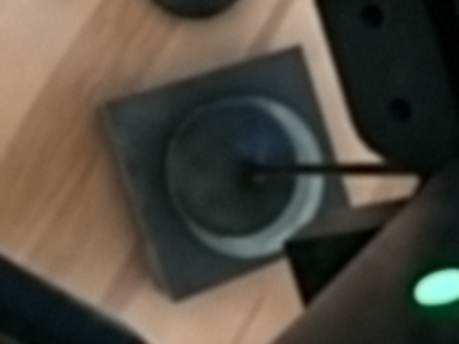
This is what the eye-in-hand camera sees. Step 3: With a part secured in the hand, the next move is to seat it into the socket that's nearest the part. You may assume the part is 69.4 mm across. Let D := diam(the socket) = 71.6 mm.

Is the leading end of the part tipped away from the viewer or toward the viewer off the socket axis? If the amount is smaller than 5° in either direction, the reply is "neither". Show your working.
If it were straight, the part would be seen about 19° from end-on
It's seen about 22° from end-on
Its back end leans 22 - 19 = 3° away from the viewer, so its leading end points toward the viewer
=> neither
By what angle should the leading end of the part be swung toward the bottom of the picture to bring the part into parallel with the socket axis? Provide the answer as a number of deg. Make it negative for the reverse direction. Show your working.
Leading end at [233, 169]
50 mm back along its center line: [278, 169]
If it were straight, that would be at [271, 170]
The difference has a component of 0.9 px toward the top of the picture
At about 2.33 px/mm, that's 0.9 / 2.33 = 0.4 mm
Its back end leans asin(0.4 / 50) = 0° that way
=> 0
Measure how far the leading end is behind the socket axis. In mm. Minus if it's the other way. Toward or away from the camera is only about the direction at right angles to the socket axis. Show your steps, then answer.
Leading end at [233, 169], socket at [250, 176]
Gap along the axis ≈ 17.1 mm
Pushed straight in, it lands at [223, 168]
Its miss has a component of 27.6 px toward the viewer
Scale that way ≈ 1.8 px/mm
Offset = 27.6 / 1.8 = 15.3 mm
=> -15.3
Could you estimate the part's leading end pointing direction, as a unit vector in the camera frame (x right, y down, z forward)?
[-0.44, 0.11, 0.89]
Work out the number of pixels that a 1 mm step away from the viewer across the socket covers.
1.8
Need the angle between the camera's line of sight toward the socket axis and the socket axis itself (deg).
20
